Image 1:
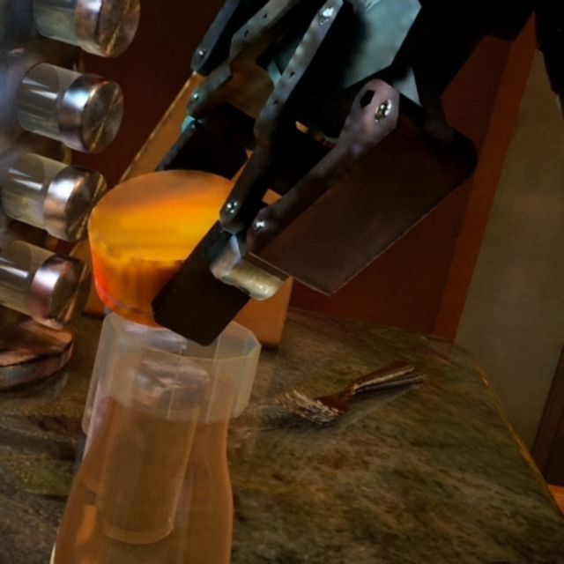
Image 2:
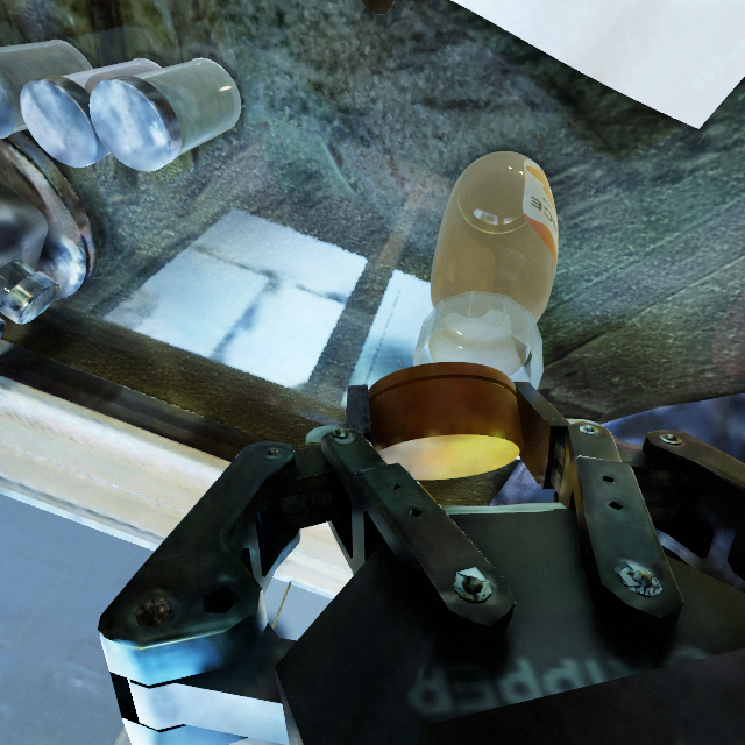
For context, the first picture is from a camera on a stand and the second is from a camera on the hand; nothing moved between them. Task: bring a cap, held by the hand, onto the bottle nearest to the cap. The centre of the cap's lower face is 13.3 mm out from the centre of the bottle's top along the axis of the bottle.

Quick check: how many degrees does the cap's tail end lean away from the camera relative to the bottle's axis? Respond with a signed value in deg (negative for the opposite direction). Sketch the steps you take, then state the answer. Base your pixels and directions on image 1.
If it were straight, the cap would be seen about 73° from end-on
It's seen about 54° from end-on
Its tail end leans 73 - 54 = 19° toward the camera, so its leading end points away from the camera
Answer: -19
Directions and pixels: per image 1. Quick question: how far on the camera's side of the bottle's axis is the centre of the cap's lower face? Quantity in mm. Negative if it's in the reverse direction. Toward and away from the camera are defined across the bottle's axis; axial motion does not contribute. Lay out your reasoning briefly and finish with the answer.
Image 1: leading end at (179, 276), bottle at (185, 330)
Image 2: leading end at (437, 397), bottle at (474, 373)
Let g be the gap along the axis, d the offset away from image 1's camera, and s the offset to the right in image 1
s ≈ -5.3 mm
In image 1 it looks 16.1 mm out along the axis: 0.94 g + 0.33 d = 16.1
In image 2 it looks -11.9 mm across the axis (right is positive): -0.95 d + 0.32 s = -11.9
Solving: g = 13.4 mm, d = 10.7 mm
Answer: -10.7
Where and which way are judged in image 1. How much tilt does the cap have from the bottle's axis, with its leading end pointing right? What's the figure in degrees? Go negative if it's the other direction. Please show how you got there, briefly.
Leading end at (179, 276)
20 mm back along its center line: (173, 223)
If it were straight, that would be at (191, 216)
The difference has a component of 15.9 px left
At about 3.27 px/mm, that's 15.9 / 3.27 = 4.9 mm
Its tail end leans asin(4.9 / 20) = 14° that way, so its leading end points right
Answer: 14
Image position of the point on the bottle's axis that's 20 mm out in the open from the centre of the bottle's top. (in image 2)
(469, 411)
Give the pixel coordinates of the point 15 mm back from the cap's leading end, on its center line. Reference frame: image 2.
(442, 436)
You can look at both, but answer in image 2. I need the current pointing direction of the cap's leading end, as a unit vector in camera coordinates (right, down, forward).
[-0.03, -0.87, 0.49]
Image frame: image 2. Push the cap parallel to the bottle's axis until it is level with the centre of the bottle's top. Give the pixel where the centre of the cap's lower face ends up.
(442, 373)
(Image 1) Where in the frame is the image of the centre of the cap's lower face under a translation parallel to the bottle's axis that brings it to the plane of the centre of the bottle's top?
(171, 315)
